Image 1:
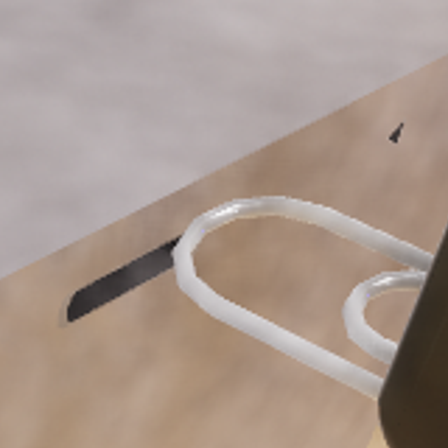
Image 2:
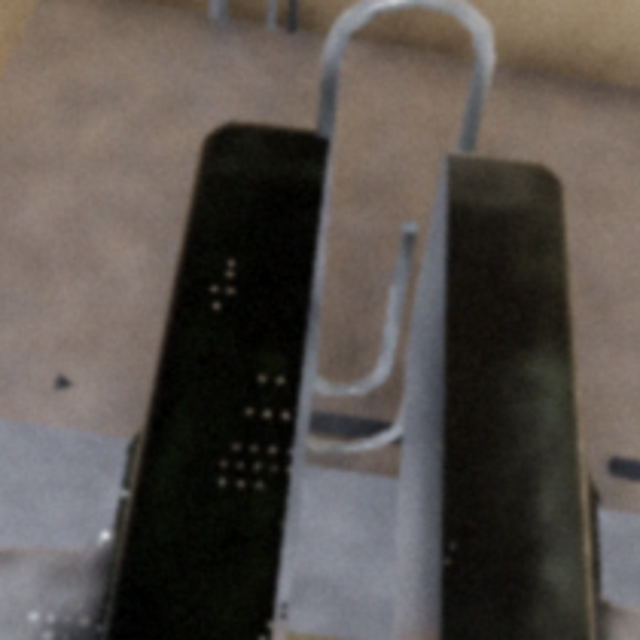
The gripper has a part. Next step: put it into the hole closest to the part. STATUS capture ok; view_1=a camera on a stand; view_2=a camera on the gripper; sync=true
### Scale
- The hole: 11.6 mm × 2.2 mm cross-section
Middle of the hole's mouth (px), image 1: [132, 274]
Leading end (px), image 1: [192, 222]
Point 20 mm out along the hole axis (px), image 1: [428, 446]
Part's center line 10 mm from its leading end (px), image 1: [342, 295]
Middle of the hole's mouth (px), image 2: [369, 429]
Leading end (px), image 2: [344, 450]
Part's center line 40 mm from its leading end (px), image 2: [388, 123]
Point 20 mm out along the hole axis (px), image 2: [395, 296]
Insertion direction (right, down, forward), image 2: [-0.13, 0.55, 0.82]
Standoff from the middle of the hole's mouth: 1.8 mm
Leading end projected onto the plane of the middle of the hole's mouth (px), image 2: [343, 460]
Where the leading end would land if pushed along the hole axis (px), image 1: [167, 209]
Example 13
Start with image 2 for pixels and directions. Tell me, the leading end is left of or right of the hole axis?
Left
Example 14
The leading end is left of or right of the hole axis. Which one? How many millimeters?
Left, 1.9 mm
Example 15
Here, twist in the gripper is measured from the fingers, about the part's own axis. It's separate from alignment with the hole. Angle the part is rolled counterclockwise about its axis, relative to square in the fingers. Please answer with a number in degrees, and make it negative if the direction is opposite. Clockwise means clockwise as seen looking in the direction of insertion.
8
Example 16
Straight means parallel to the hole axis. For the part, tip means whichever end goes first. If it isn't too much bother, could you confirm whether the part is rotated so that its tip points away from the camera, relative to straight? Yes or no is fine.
Yes
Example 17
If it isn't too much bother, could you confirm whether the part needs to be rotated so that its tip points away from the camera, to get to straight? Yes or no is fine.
No
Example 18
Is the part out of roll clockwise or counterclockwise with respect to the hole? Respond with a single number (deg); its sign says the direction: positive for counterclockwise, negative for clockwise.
12
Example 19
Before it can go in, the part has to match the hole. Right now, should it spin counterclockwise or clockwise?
clockwise
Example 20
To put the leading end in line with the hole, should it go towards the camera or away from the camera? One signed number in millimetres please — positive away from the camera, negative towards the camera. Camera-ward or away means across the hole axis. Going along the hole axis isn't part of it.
3.6
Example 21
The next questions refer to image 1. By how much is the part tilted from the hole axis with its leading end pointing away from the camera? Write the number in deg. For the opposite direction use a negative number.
1
